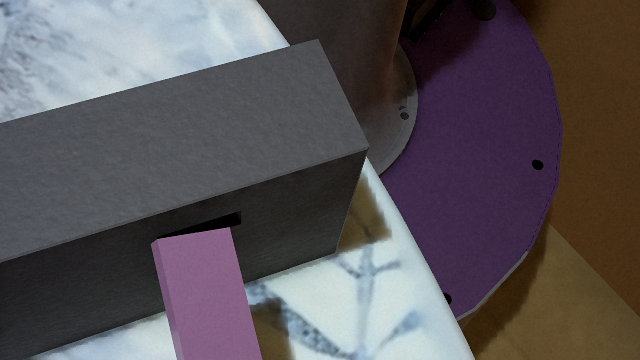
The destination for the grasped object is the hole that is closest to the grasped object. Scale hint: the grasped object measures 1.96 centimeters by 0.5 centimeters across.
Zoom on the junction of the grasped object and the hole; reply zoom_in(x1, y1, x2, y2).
zoom_in(0, 40, 320, 360)
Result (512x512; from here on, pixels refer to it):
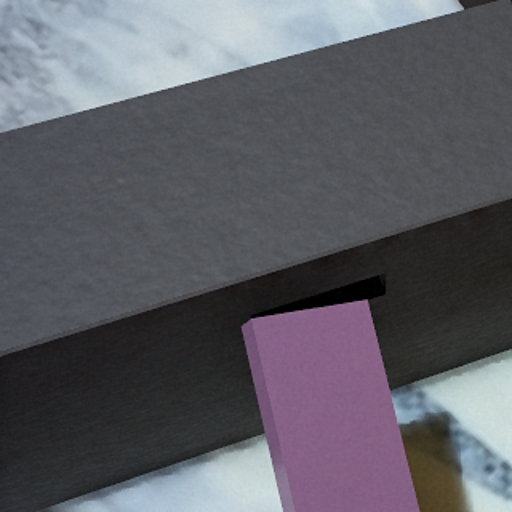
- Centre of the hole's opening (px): [320, 304]
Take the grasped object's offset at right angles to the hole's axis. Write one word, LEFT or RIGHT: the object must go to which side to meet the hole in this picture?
RIGHT
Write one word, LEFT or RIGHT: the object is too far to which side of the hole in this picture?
LEFT
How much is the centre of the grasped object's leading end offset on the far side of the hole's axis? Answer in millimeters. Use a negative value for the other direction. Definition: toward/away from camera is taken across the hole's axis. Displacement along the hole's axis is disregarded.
-14.6
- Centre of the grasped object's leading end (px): [305, 312]
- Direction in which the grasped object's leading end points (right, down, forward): [-0.26, -0.94, 0.20]
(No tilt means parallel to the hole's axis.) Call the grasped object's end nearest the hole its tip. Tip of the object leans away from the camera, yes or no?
No
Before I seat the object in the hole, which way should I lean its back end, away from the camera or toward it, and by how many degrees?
Toward the camera, by 12.4 degrees.
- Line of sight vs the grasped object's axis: 79.7°
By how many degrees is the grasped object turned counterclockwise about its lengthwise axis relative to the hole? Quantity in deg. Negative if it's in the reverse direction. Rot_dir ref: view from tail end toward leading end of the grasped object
-19.2
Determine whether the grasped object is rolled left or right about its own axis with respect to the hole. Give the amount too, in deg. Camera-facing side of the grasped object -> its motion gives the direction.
19.2° right
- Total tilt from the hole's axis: 13.9°
